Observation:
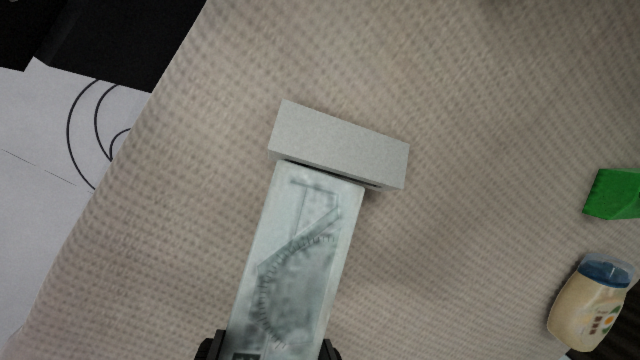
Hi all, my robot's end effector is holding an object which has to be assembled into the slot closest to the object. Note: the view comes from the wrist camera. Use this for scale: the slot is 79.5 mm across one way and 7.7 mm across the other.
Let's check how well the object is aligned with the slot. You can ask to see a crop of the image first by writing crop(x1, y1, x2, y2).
crop(170, 40, 490, 360)
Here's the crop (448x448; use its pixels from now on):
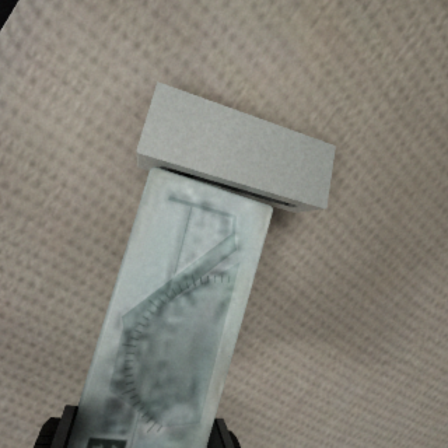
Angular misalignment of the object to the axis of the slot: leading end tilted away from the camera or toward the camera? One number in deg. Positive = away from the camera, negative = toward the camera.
-7
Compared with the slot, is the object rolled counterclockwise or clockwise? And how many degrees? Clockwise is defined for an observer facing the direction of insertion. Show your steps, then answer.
Across its leading end, its midline runs from (152, 165) to (272, 206)
Matched to the slot, that would run from (151, 166) to (273, 206)
So it's rolled about 2° clockwise
=> 2° clockwise
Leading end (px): (215, 187)
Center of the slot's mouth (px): (231, 188)
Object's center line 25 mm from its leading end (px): (203, 227)
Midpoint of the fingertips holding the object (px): (144, 424)
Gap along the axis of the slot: 2.5 mm
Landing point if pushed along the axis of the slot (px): (216, 183)
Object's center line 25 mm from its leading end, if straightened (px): (206, 228)
